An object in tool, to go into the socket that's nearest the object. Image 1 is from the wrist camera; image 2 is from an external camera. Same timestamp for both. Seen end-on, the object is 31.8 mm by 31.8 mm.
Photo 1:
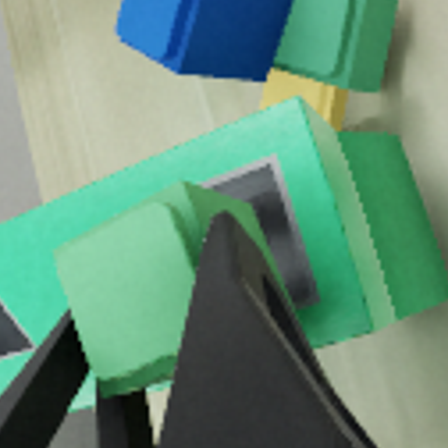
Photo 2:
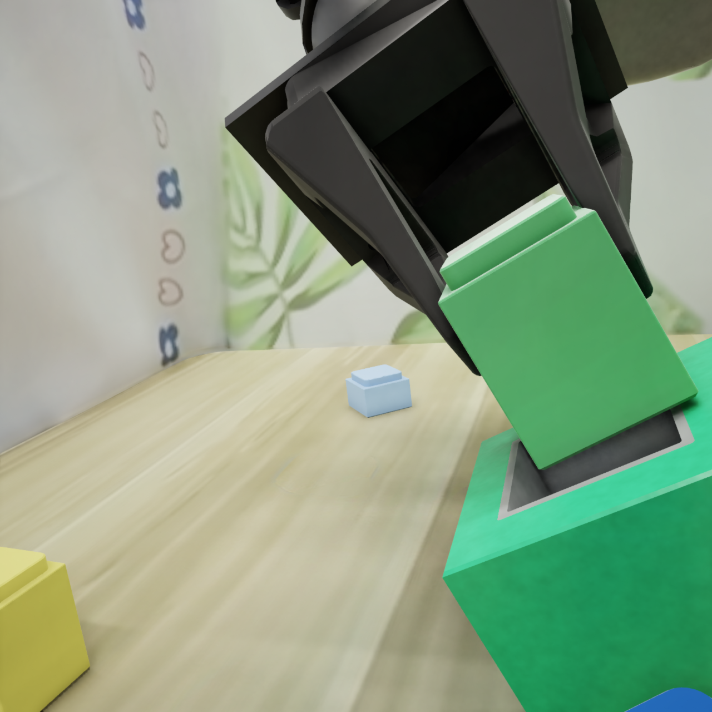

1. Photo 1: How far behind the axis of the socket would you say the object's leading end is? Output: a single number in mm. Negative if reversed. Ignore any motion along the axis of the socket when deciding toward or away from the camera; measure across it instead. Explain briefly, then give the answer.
Photo 1: leading end at (218, 291), socket at (228, 250)
Photo 2: leading end at (604, 409), socket at (587, 441)
Let g be the gap along the axis, d the offset away from photo 1's camera, and s the offset downward in photo 1
s ≈ 9.9 mm
In photo 1 it looks 1.2 mm out along the axis: 0.37 g + 0.93 d - 0.08 s = 1.2
In photo 2 it looks 4.2 mm out along the axis: 0.93 g - 0.18 d + 0.31 s = 4.2
Solving: g = 1.5 mm, d = 1.5 mm
=> 1.5
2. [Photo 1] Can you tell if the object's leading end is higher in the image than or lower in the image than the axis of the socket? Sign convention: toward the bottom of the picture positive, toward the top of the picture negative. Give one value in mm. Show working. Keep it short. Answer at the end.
Leading end at (218, 291), socket at (228, 250)
Gap along the axis ≈ 1.5 mm
Pushed straight in, it lands at (220, 291)
Its miss has a component of 41.3 px toward the bottom of the picture
Scale that way ≈ 4.17 px/mm
Offset = 41.3 / 4.17 = 9.9 mm
=> 9.9
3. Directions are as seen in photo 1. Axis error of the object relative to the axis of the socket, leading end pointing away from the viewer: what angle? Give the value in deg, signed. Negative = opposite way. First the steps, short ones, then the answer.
Leading end at (218, 291)
30 mm back along its center line: (161, 292)
If it were straight, that would be at (160, 293)
The difference has a component of 1.1 px toward the viewer
At about 4.51 px/mm, that's 1.1 / 4.51 = 0.2 mm
Its rear end leans asin(0.2 / 30) = 0° that way
=> 0
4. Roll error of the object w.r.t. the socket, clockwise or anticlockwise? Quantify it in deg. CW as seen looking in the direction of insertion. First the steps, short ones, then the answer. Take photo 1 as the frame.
Across its leading end, its midline runs from (194, 231) to (242, 353)
Matched to the socket, that would run from (200, 228) to (235, 356)
So it's rolled about 7° anticlockwise
=> anticlockwise, 7 degrees
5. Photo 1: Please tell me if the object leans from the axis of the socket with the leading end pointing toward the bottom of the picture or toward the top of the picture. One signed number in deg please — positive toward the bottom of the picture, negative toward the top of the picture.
0
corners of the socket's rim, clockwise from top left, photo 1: (153, 209), (270, 163), (311, 296), (186, 334)
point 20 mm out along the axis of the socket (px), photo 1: (193, 246)
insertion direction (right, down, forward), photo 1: [0.47, 0.08, 0.88]
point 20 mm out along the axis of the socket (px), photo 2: (538, 356)
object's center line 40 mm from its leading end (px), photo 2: (506, 243)
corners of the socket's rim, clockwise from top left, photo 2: (518, 441), (659, 379), (682, 441), (506, 512)
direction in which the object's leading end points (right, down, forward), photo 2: [0.53, 0.84, 0.10]
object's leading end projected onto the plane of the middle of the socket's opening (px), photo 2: (608, 415)
